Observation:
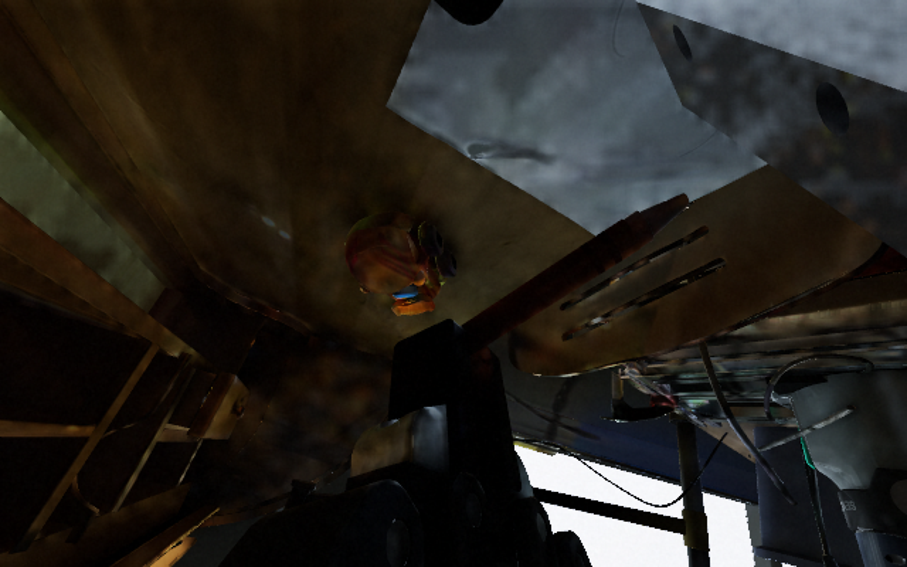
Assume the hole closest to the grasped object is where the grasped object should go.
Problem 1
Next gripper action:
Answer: Swing the grasped object's back end 13 degrees to the far side, pivoting on its leading end. Then push it straight in.
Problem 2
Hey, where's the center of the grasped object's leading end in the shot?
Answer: (686, 198)
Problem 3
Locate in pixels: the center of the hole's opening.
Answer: (832, 110)
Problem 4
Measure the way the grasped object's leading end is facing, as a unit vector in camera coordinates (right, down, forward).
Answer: [0.79, -0.56, -0.26]
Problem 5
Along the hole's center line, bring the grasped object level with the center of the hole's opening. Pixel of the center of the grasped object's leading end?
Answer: (832, 109)
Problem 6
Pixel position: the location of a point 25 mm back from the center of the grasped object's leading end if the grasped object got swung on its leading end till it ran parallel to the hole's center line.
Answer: (592, 256)
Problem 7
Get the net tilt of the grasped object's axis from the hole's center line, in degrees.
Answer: 13 degrees
